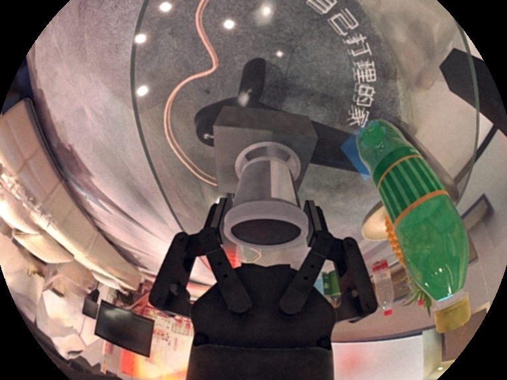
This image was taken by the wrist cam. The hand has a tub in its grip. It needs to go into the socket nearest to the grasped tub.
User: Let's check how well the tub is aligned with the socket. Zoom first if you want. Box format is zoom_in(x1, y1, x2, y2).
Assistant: zoom_in(210, 120, 370, 280)
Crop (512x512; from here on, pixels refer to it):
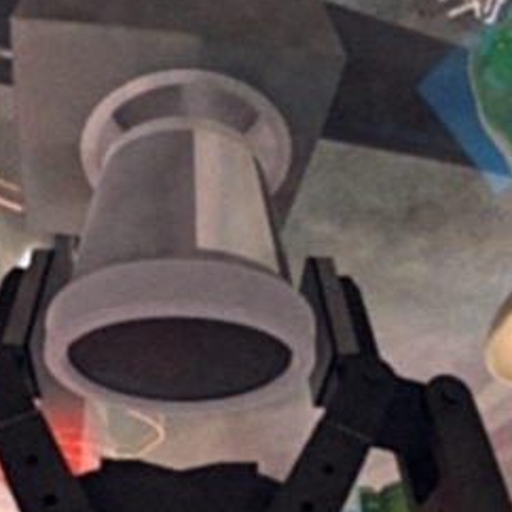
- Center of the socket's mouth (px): (185, 158)
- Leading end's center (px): (183, 173)
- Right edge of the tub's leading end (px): (261, 173)
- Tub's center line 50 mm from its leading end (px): (180, 309)
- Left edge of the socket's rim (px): (95, 159)
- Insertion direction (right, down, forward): [0.05, -0.74, 0.67]
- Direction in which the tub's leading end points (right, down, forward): [0.06, -0.79, 0.61]
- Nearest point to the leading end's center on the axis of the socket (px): (186, 173)
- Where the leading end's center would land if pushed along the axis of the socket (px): (183, 158)

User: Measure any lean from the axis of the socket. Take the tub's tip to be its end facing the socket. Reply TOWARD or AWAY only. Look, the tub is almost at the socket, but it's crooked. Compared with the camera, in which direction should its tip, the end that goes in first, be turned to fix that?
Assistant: AWAY

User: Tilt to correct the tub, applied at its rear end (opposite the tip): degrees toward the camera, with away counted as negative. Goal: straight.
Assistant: 4.3°
